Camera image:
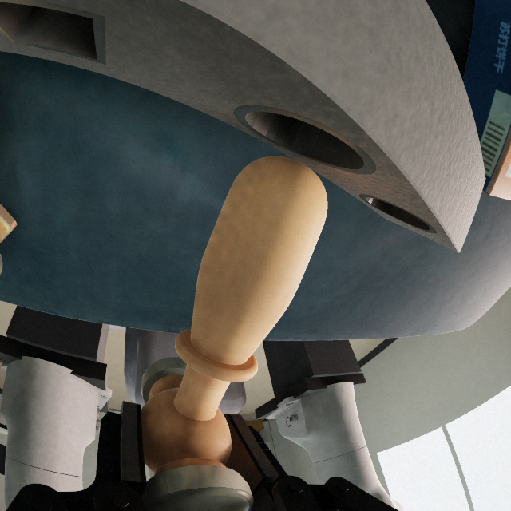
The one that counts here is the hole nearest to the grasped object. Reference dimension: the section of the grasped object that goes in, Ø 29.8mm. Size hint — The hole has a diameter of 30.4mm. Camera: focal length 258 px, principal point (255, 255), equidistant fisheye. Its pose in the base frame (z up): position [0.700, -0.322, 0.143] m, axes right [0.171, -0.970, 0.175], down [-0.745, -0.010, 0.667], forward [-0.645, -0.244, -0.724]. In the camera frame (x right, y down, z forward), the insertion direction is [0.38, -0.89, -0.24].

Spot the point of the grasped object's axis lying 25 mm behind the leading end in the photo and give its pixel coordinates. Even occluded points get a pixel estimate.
(264, 238)
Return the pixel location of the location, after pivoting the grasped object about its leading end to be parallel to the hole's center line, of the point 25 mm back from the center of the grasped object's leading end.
(263, 237)
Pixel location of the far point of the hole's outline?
(299, 153)
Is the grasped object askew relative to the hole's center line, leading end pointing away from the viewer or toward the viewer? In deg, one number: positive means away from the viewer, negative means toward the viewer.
12
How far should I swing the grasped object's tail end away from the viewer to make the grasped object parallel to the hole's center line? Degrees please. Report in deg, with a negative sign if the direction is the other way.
12
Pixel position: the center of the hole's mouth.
(304, 142)
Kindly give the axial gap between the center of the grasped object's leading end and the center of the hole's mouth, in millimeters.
3.4
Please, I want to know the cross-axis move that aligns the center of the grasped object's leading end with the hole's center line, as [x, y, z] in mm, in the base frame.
[8.4, 6.0, 15.6]
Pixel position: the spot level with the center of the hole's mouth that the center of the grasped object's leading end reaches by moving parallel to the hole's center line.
(298, 154)
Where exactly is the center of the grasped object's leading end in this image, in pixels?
(294, 164)
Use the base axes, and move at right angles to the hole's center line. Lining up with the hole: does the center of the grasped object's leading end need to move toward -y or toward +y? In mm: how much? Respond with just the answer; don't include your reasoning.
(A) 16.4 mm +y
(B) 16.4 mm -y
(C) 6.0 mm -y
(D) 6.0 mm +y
D
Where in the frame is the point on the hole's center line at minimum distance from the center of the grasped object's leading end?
(299, 154)
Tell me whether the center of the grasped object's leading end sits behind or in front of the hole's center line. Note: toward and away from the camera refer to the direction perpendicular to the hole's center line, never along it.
behind
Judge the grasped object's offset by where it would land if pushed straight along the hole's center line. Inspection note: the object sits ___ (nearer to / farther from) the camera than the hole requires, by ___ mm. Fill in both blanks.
Farther from, 18.7 mm
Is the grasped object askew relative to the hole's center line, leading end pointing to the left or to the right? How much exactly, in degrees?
1° left
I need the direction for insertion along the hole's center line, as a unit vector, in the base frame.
[0.88, -0.30, -0.36]
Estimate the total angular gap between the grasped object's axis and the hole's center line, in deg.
12
